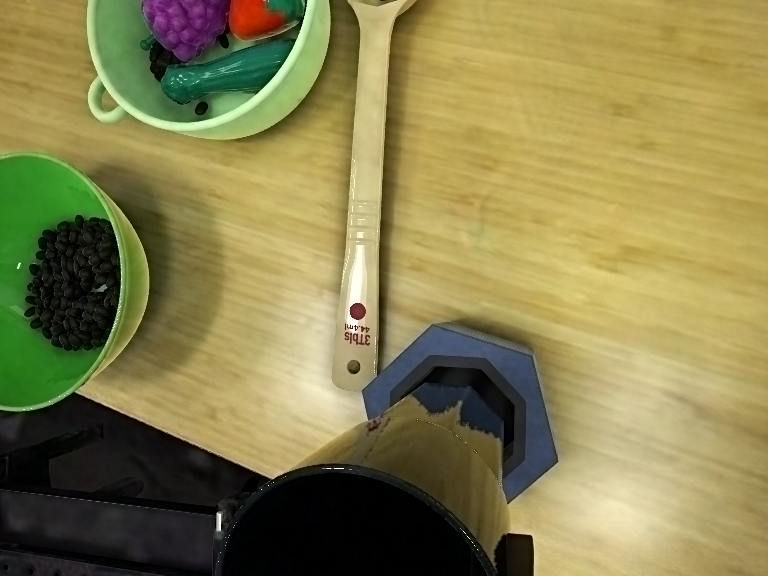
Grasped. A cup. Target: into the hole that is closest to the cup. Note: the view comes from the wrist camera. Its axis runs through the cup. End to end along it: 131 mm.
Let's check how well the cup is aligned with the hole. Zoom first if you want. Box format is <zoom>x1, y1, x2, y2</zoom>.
<zoom>240, 256, 560, 576</zoom>
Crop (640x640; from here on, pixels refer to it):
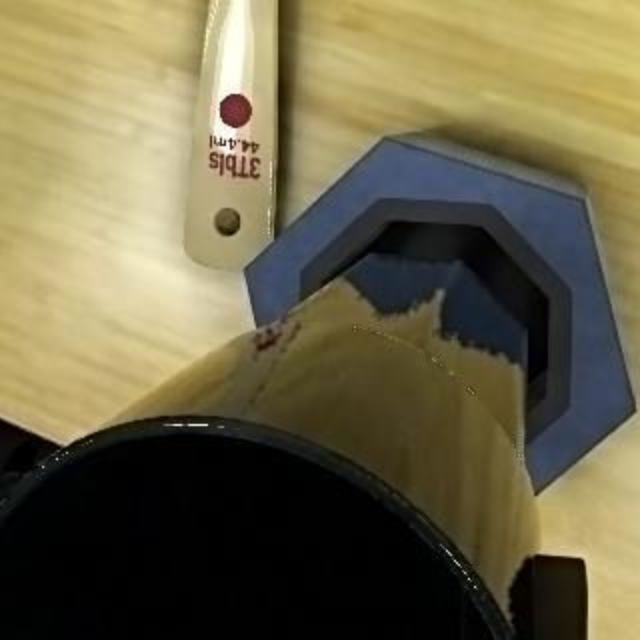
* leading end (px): (415,362)
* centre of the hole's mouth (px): (430,337)
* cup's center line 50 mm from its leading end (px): (368,452)
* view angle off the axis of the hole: 14 degrees
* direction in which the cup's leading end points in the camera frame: [0.29, -0.08, 0.95]

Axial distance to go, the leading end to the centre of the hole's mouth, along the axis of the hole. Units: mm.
Unclear from nearly end-on: about 8 to 39 mm. A side view would help.
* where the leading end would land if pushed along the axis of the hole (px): (432,337)

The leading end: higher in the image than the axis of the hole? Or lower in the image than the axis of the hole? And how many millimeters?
0 mm

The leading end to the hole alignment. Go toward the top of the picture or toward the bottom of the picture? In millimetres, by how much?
0 mm

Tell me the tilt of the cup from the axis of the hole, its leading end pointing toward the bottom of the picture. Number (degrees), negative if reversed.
-7
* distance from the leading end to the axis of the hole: 1 mm
